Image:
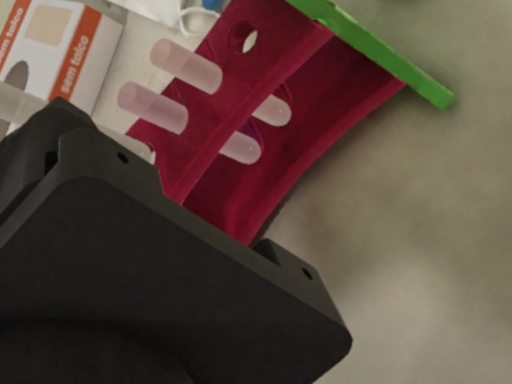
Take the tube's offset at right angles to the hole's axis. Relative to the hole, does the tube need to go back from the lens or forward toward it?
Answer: Back from the lens, 6 mm.
